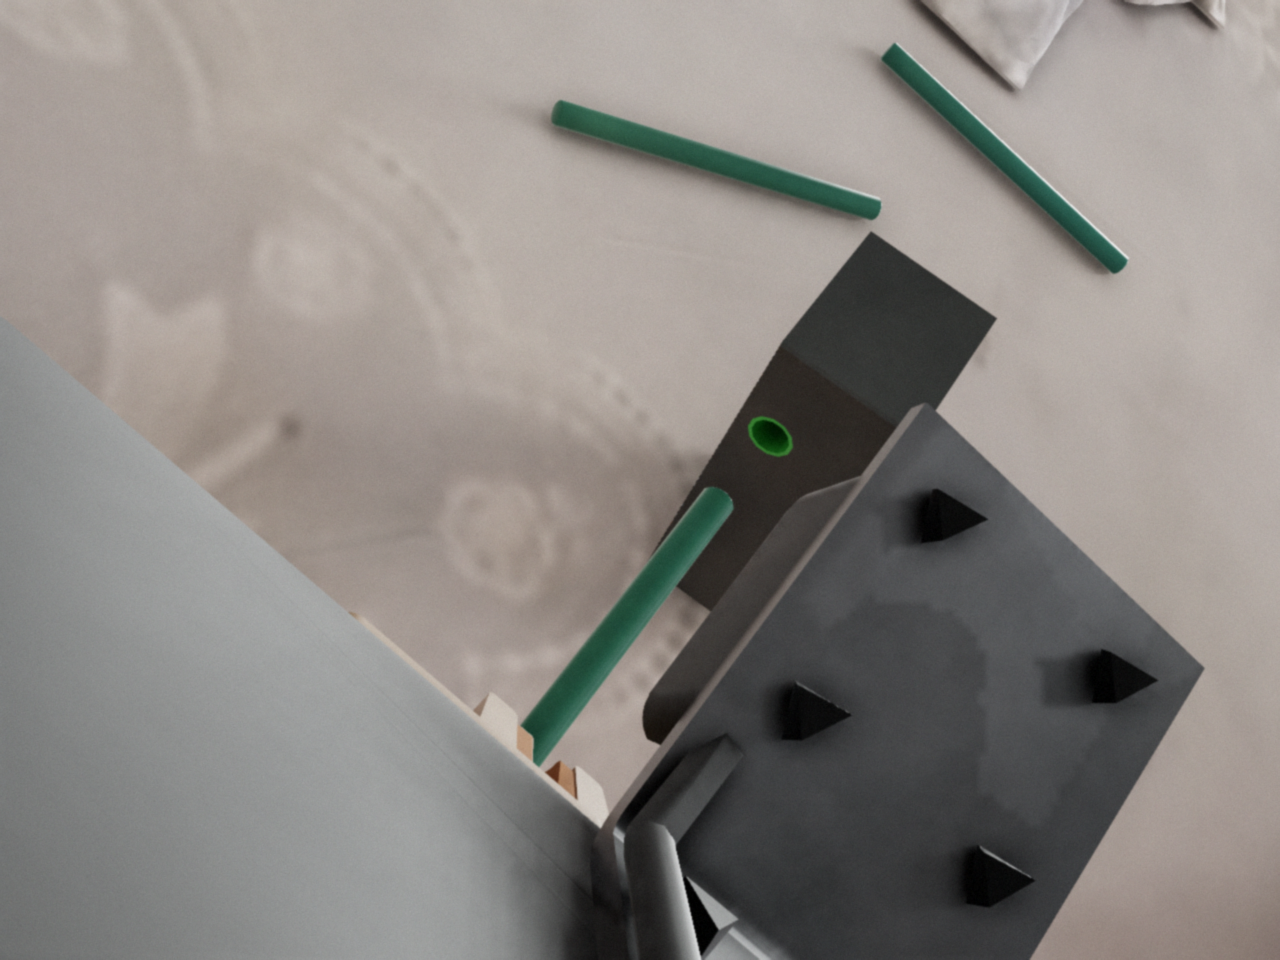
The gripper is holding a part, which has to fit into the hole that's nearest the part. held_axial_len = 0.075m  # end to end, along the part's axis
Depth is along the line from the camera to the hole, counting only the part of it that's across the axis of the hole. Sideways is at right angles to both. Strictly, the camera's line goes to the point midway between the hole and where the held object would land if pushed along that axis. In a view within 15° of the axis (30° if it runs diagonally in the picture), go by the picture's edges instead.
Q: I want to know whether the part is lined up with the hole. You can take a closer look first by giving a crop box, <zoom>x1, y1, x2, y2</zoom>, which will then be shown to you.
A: <zoom>620, 310, 950, 640</zoom>
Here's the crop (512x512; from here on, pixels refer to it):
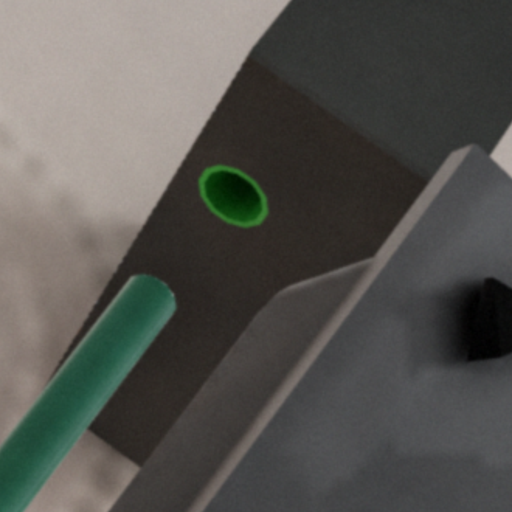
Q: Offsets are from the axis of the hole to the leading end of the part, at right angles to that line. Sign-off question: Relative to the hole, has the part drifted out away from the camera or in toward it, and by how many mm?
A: In toward the camera, 2.4 mm
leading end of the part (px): [153, 293]
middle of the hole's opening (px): [233, 196]
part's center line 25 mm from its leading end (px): [8, 482]
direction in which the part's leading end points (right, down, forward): [0.52, -0.63, 0.58]
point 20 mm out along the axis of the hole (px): [130, 330]
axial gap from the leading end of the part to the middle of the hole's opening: 16.9 mm
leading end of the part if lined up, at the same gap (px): [147, 308]
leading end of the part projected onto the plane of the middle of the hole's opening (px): [239, 180]
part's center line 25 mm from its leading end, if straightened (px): [9, 481]
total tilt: 1°
